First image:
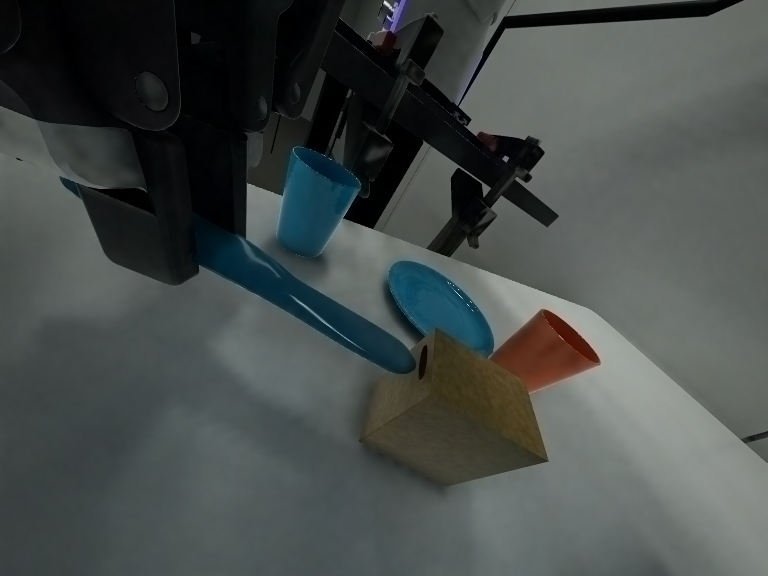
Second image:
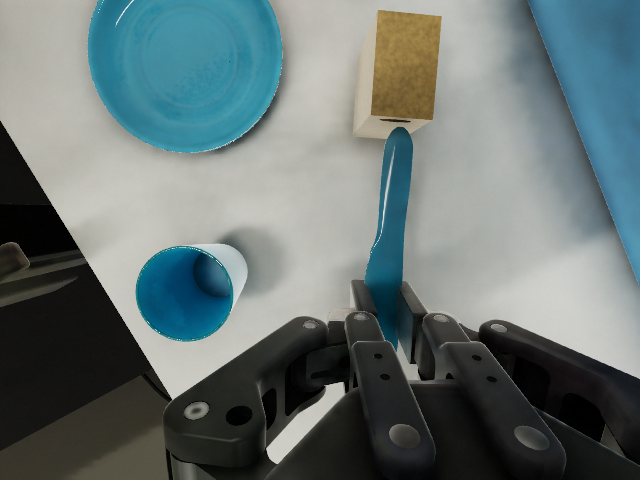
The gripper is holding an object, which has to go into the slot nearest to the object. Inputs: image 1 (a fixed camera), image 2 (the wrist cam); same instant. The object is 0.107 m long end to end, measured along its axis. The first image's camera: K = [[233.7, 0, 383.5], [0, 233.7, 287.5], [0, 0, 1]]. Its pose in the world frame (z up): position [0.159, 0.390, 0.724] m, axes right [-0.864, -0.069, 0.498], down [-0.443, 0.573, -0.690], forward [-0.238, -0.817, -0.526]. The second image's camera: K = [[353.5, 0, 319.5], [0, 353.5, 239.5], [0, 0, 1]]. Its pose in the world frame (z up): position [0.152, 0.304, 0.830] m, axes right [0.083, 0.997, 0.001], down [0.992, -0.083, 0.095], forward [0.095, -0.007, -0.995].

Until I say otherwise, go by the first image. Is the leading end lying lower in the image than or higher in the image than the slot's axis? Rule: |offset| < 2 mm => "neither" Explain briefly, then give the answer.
Leading end at (414, 366), slot at (423, 361)
Gap along the axis ≈ 2.4 mm
Pushed straight in, it lands at (420, 369)
Its miss has a component of 8.8 px toward the bottom of the picture
Scale that way ≈ 3.13 px/mm
Offset = 8.8 / 3.13 = 2.8 mm
Final answer: lower

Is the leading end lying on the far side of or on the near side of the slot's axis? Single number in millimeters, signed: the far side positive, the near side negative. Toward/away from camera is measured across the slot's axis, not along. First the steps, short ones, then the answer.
The first image: leading end at (414, 366), slot at (423, 361)
The second image: leading end at (400, 127), slot at (395, 120)
Let g be the gap along the axis, d the offset away from the first image's camera, and s the offset downward in the first image
s ≈ 2.8 mm
In the first image it looks 1.7 mm out along the axis: 0.92 g + 0.4 d - 0.01 s = 1.7
In the second image it looks 2.5 mm across the axis (right is positive): -0.84 d + 0.54 s = 2.5
Solving: g = 2.4 mm, d = -1.2 mm
Final answer: -1.2

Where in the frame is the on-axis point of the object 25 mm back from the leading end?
(347, 327)

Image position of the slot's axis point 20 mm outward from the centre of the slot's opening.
(371, 331)

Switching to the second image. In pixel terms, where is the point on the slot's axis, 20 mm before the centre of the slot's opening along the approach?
(391, 167)

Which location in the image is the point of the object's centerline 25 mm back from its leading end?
(395, 185)

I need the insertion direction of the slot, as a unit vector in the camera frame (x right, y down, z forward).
[0.06, -0.99, -0.09]

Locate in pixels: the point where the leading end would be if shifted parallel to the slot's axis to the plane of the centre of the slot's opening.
(400, 121)
